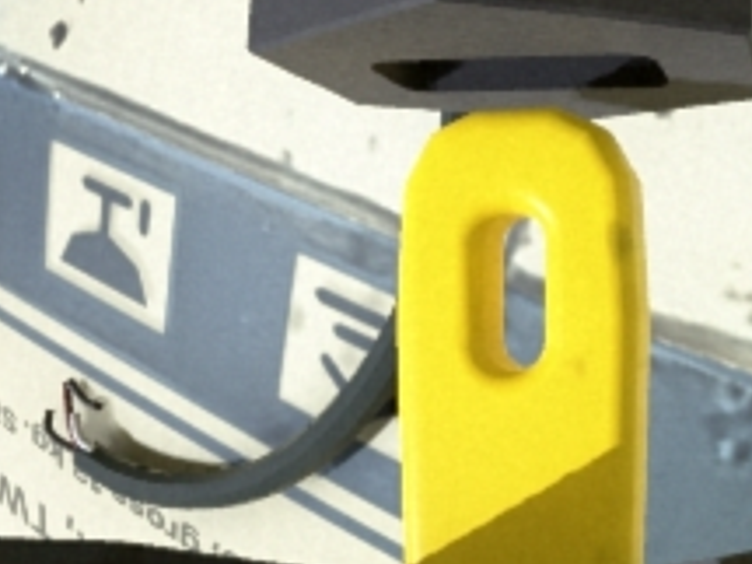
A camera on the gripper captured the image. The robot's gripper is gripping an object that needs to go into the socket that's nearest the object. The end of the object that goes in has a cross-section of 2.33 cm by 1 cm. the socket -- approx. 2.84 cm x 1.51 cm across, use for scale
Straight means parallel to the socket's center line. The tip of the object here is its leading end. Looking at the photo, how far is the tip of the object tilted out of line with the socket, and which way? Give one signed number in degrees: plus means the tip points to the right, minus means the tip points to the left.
-2°

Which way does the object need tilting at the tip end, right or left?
Right

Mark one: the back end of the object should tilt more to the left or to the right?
left
